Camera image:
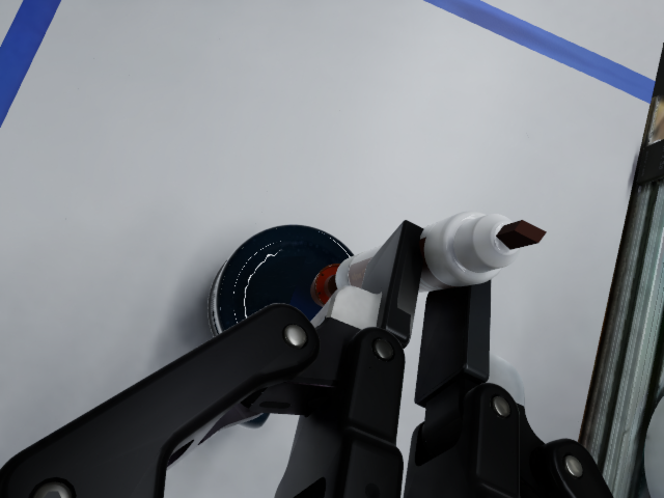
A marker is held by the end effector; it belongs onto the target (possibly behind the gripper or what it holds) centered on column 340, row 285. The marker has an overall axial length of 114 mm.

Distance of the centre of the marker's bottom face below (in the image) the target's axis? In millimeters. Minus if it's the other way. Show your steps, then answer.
Leading end at (357, 279), target at (340, 285)
Gap along the axis ≈ 10.4 mm
Pushed straight on, it lands at (351, 281)
Its miss has a component of 4.1 px up in the image
Scale that way ≈ 2.5 px/mm
Offset = 4.1 / 2.5 = 1.6 mm
Answer: -1.6
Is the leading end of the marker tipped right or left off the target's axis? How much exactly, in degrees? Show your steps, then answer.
Leading end at (357, 279)
50 mm back along its center line: (407, 265)
If it were straight, that would be at (398, 264)
The difference has a component of 9.1 px right
At about 3.18 px/mm, that's 9.1 / 3.18 = 2.9 mm
Its tail end leans asin(2.9 / 50) = 3° that way, so its leading end points left
Answer: 3° left
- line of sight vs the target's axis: 13°
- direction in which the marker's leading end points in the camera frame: [-0.26, 0.13, 0.96]
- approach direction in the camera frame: [-0.20, 0.14, 0.97]
